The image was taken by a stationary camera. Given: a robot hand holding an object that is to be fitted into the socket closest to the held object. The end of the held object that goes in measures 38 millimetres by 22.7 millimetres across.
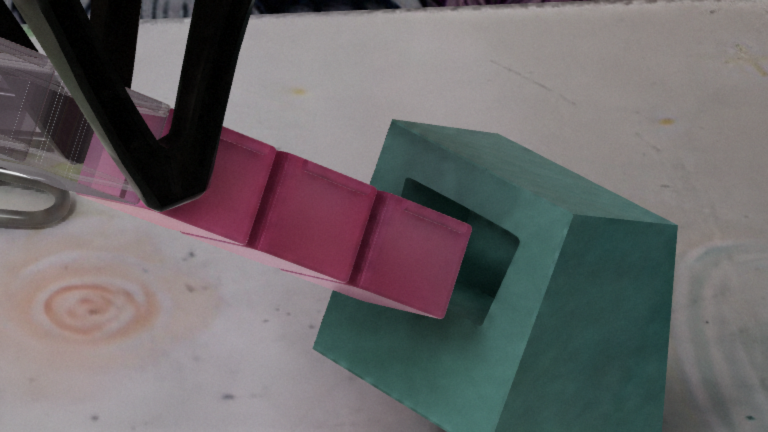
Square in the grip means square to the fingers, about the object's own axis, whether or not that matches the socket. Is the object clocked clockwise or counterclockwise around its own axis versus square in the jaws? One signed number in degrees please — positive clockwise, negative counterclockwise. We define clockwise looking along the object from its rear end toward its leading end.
-9

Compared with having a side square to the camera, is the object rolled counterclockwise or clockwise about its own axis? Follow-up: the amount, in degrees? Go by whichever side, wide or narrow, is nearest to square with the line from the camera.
Counterclockwise, 6 degrees

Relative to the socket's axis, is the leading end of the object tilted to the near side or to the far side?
Near side

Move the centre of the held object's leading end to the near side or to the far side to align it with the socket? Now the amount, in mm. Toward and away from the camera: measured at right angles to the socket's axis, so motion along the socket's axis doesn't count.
Far side, 1.9 mm

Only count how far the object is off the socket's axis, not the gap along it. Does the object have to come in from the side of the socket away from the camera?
No

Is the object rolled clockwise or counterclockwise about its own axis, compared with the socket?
Counterclockwise

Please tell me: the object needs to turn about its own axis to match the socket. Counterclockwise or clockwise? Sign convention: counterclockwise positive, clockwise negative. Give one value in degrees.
-14

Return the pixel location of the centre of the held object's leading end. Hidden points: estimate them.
[419, 264]

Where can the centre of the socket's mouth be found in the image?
[446, 252]

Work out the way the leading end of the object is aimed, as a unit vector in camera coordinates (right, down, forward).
[0.74, 0.30, 0.60]

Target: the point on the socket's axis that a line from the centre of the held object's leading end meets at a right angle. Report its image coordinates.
[414, 249]

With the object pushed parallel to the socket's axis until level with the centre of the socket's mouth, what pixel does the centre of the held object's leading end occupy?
[451, 267]
